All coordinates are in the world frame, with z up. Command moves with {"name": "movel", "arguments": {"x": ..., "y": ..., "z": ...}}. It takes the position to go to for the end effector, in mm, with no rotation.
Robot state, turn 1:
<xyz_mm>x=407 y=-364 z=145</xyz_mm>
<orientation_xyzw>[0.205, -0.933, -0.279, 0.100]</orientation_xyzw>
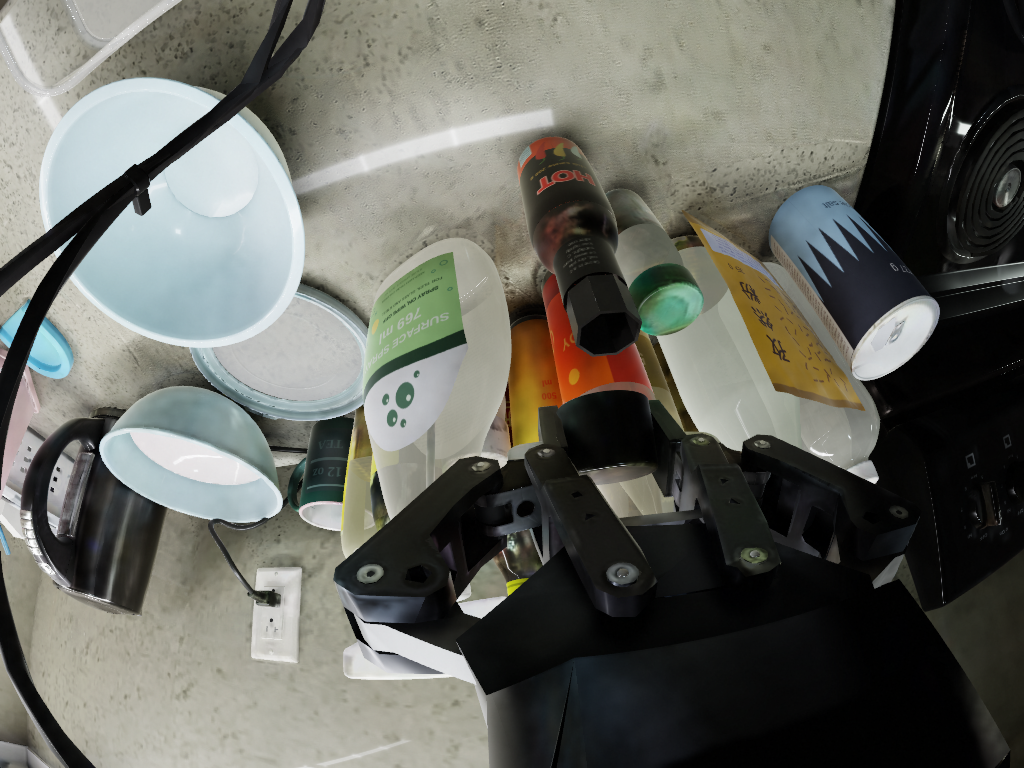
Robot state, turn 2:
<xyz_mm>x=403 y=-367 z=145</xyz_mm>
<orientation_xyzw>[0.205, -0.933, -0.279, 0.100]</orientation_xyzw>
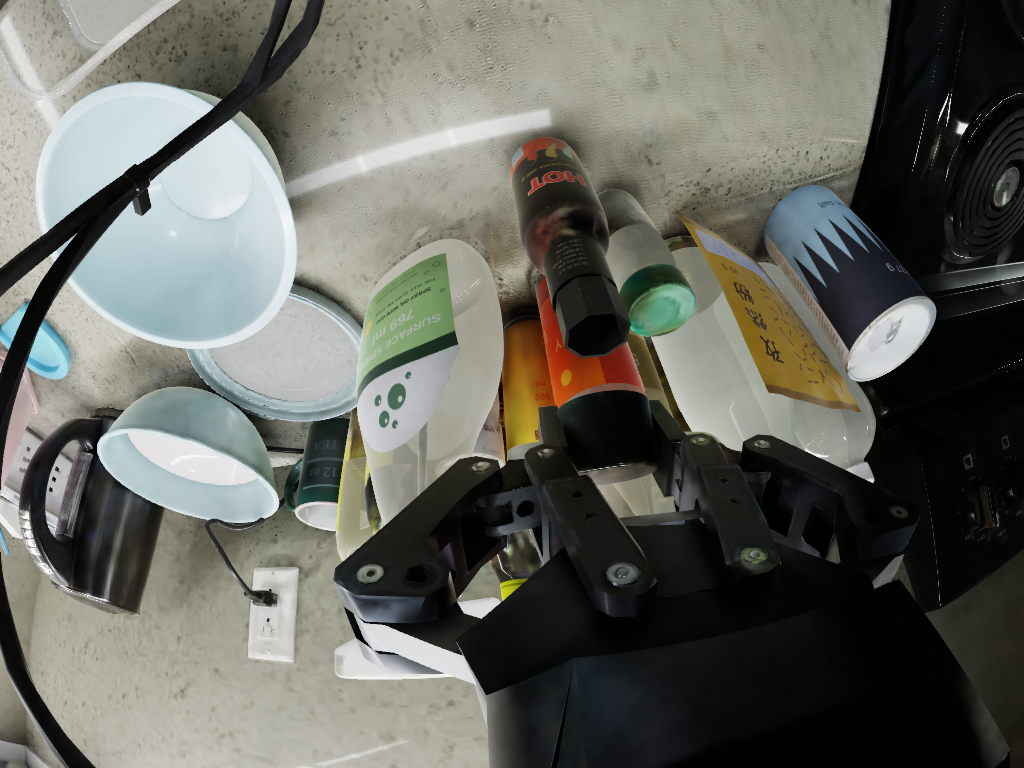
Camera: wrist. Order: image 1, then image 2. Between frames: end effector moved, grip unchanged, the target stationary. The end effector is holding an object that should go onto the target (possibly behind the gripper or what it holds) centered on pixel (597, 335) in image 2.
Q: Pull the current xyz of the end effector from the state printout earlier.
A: x=403 y=-367 z=145
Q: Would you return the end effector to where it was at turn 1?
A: {"name": "movel", "arguments": {"x": 407, "y": -364, "z": 145}}
